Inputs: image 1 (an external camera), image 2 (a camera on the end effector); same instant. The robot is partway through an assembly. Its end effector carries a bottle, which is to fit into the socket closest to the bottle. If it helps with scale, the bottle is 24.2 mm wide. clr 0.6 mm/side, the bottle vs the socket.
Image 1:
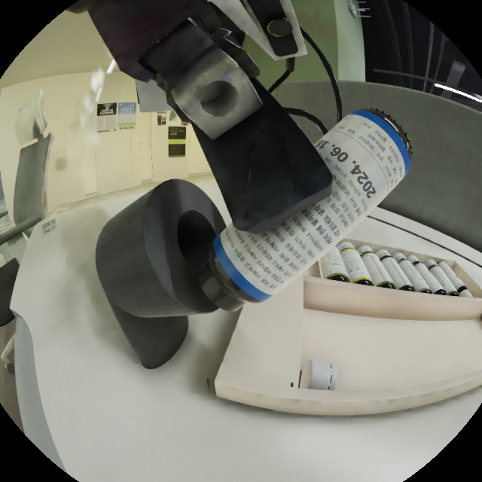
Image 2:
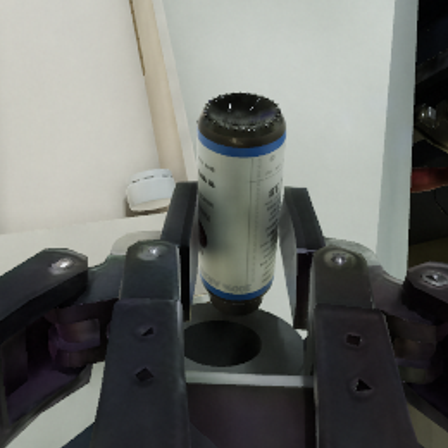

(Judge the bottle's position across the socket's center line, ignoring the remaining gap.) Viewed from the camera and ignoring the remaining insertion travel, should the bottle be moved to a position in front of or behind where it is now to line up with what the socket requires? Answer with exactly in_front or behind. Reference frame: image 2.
in_front

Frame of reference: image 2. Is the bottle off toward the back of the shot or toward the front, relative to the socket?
Toward the back

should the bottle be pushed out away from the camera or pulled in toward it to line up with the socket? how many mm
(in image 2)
pulled in toward the camera, 17.3 mm

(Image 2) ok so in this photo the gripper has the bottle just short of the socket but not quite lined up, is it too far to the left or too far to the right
too far to the right

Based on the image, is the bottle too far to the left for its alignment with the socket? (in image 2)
No

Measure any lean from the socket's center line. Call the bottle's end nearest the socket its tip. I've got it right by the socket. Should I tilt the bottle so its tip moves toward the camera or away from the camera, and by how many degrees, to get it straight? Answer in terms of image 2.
Tip toward the camera, 25°
